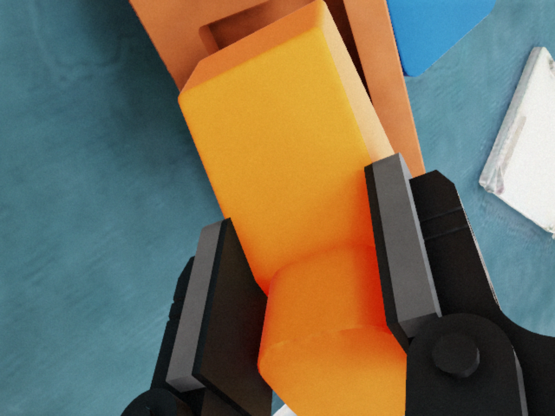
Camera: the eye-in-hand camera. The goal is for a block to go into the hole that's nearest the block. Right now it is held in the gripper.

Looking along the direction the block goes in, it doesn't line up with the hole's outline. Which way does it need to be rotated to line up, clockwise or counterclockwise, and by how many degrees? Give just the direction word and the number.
clockwise 7.9
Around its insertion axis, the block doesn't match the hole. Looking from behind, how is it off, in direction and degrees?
Counter-clockwise by 7.9°
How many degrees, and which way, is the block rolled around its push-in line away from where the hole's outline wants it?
7.9° counterclockwise.
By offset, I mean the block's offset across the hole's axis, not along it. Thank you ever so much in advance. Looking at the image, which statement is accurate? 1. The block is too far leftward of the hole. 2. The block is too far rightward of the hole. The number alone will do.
2
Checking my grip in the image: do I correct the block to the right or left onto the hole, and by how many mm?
Left, 2.2 mm
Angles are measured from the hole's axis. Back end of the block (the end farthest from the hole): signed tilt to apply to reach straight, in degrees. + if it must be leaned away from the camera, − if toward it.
3.8°
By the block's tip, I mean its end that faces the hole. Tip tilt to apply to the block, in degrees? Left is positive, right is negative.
+4.3°
